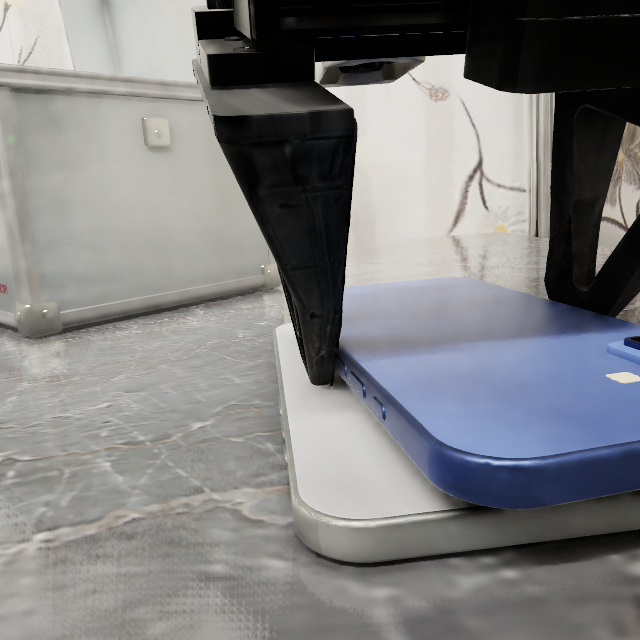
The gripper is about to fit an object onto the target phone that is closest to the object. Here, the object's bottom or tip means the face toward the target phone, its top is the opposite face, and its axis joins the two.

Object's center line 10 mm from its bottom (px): [463, 313]
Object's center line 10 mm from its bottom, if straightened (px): [463, 313]
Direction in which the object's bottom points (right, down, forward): [0.06, 0.97, 0.22]
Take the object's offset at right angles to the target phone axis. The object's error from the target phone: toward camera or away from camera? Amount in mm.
Toward camera, 5.0 mm.
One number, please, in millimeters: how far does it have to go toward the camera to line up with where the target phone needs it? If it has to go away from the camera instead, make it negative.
-5.0 mm
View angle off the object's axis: 74 deg
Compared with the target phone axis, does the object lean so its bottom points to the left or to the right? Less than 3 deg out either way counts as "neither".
neither
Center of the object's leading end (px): [464, 350]
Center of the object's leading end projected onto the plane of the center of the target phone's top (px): [464, 372]
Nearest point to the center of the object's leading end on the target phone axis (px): [407, 346]
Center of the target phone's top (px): [408, 366]
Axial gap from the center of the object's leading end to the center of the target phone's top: 5.8 mm
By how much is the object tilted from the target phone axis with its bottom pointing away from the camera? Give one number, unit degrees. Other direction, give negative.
0
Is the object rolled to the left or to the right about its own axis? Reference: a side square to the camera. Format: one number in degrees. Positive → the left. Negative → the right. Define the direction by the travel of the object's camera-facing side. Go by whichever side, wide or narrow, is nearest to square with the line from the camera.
-26
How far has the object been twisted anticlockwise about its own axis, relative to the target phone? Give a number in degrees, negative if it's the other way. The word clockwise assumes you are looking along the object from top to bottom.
6
